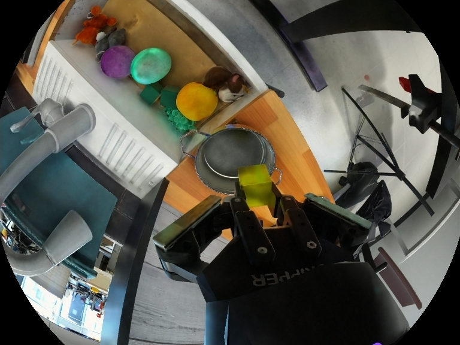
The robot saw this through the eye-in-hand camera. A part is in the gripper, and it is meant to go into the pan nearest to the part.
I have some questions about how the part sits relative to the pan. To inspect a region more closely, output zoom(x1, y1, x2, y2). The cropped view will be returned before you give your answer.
zoom(130, 60, 320, 250)
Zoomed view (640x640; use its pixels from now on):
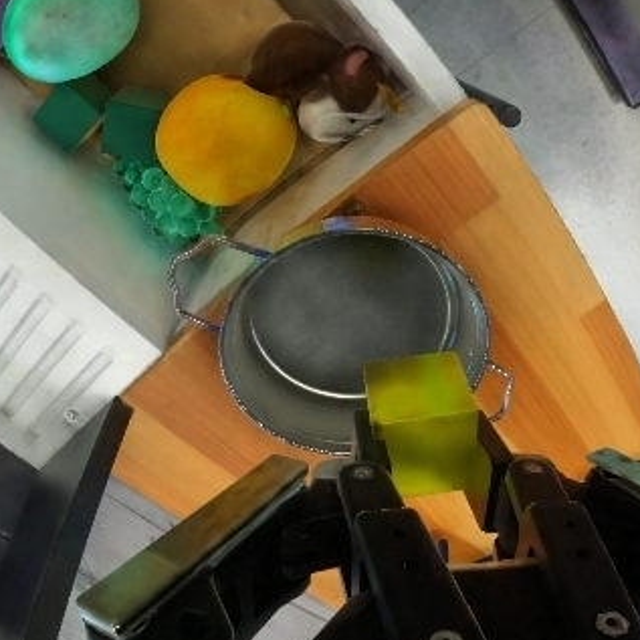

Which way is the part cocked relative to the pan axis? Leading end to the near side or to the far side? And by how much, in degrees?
1° to the far side

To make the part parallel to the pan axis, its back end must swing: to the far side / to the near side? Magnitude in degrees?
1° to the far side
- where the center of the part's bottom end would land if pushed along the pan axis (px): (399, 344)

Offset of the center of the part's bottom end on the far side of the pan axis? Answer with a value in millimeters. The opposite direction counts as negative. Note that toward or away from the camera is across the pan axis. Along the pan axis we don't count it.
-2.5

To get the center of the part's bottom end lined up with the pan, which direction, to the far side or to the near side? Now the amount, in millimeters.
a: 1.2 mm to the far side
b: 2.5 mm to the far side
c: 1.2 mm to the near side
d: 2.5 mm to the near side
b
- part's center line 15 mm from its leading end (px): (419, 426)

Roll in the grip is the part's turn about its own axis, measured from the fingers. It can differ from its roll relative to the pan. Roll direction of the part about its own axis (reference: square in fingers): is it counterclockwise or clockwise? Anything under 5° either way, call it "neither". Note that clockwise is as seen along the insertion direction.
counterclockwise
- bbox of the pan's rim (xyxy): [223, 234, 486, 452]
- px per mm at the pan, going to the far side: 2.3

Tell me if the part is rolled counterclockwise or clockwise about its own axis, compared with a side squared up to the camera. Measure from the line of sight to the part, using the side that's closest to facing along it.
clockwise
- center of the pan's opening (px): (356, 357)
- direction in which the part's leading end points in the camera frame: [-0.05, -0.59, 0.81]
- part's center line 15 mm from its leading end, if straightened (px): (419, 427)
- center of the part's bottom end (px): (411, 395)
